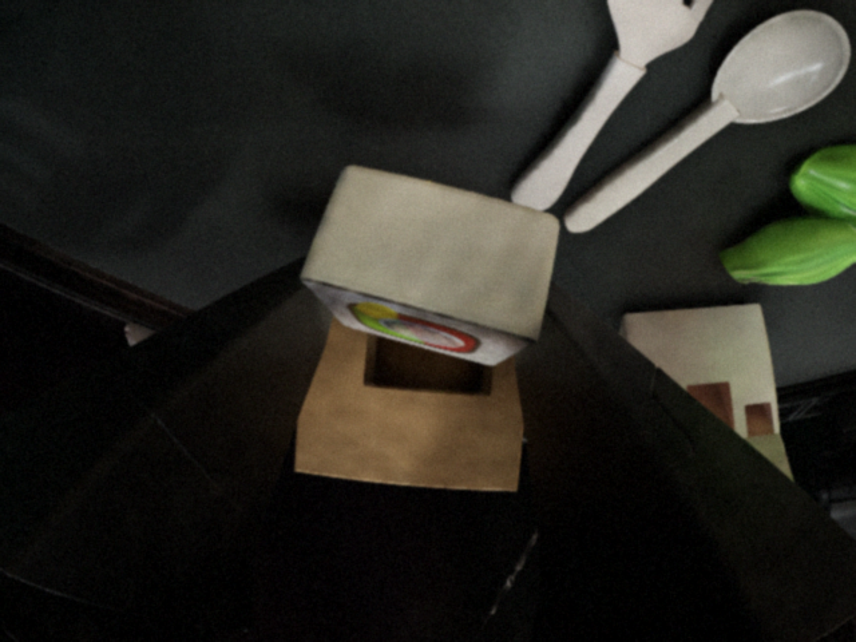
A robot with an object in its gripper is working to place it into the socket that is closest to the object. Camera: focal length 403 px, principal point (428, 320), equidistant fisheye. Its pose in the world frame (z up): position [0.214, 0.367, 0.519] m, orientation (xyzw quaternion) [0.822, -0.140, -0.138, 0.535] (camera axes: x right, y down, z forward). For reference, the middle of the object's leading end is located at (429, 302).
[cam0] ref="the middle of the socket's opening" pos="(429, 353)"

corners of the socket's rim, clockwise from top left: (369, 310), (496, 320), (490, 396), (362, 386)
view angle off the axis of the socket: 3°
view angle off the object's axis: 15°
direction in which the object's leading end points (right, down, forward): [-0.01, 0.21, 0.98]
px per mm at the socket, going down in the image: 3.3
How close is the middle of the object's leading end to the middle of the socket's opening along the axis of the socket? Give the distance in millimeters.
Unclear from nearly end-on: probably 21 to 34 mm. A look from the side would settle it.
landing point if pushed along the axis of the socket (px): (429, 318)
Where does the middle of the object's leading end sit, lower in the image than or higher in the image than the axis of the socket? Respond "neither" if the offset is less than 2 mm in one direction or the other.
higher
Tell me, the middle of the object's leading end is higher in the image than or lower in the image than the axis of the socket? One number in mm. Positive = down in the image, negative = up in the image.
-10.7
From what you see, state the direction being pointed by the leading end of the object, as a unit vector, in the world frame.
[-0.39, -0.90, -0.19]
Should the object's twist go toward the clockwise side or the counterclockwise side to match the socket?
counterclockwise
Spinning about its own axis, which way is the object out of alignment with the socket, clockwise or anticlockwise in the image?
It's out clockwise.
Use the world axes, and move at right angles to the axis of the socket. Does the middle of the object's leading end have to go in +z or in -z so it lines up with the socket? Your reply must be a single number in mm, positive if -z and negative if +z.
-10.3
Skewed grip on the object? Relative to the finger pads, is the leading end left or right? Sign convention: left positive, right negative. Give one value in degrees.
-1
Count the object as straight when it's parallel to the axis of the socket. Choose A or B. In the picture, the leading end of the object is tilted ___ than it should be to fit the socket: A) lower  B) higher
A
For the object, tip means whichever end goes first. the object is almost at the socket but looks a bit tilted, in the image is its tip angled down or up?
its tip is angled down.
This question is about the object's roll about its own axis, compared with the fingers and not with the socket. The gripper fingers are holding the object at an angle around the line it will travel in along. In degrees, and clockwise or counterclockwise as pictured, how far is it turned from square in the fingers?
10 degrees, clockwise
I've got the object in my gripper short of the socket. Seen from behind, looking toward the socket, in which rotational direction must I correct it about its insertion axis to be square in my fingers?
Counter-clockwise
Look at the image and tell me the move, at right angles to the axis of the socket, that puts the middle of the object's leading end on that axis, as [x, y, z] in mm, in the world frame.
[-0.2, -3.0, 10.3]
